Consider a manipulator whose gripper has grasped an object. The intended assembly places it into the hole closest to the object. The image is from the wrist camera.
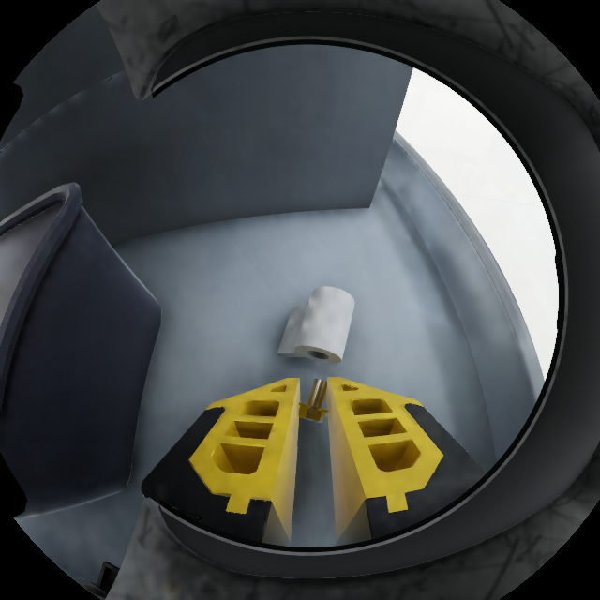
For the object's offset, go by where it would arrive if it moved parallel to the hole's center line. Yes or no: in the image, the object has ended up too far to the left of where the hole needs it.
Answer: No

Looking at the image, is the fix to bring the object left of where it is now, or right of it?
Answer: The fix is to bring it left.
